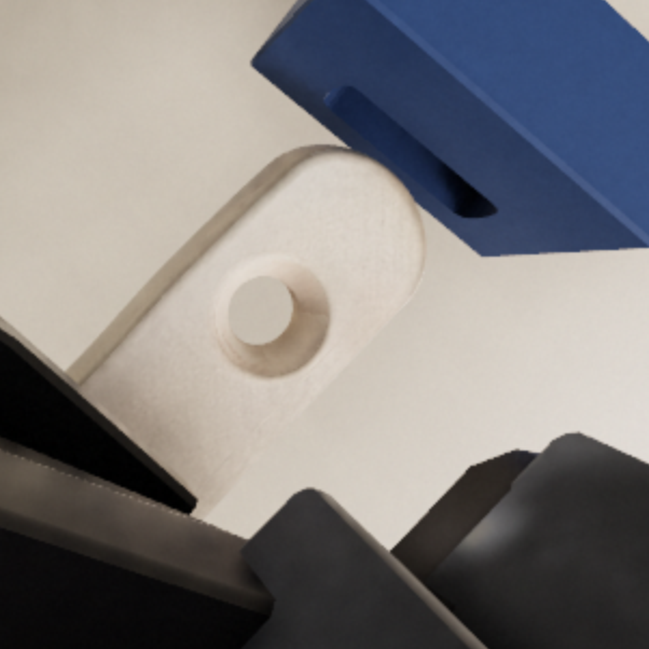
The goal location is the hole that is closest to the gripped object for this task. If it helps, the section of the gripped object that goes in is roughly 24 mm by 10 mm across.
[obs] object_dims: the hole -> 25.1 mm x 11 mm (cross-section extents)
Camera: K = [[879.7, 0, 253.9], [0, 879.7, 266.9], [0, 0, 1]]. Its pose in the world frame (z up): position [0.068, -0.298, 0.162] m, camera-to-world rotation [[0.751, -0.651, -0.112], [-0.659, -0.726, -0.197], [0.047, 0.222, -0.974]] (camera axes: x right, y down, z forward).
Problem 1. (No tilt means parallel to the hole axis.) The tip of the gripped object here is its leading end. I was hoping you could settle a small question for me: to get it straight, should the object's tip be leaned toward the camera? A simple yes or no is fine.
No
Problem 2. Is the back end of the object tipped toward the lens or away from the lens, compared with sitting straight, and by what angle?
Away from the lens, 1.5°
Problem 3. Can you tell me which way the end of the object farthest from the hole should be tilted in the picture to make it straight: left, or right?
Right
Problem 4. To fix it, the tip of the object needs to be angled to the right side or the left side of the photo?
It needs to be angled to the left side.
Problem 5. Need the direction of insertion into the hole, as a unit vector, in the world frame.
[0.94, 0.16, -0.30]
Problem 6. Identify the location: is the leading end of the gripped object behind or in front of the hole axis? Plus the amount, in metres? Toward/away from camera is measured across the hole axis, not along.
Behind, 0.002 m
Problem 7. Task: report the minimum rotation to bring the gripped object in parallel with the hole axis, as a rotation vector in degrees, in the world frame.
[2, 4, 8]
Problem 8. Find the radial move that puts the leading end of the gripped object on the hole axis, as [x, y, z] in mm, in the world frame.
[0.5, 0.6, 2.0]
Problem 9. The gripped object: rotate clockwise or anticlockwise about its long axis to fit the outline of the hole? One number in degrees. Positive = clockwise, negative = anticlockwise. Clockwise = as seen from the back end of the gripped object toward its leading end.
-7.8
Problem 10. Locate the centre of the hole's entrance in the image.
(408, 155)
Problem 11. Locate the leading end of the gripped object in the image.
(391, 179)
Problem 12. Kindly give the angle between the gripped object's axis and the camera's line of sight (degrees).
73.2°
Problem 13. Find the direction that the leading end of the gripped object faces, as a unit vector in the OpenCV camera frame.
[0.70, -0.70, 0.11]
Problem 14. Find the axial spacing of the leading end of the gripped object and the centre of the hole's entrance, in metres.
0.003 m
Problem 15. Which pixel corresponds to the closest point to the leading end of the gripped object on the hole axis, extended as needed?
(394, 174)
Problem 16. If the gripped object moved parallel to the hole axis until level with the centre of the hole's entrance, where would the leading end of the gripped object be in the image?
(404, 160)
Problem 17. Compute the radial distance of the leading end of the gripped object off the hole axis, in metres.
0.002 m
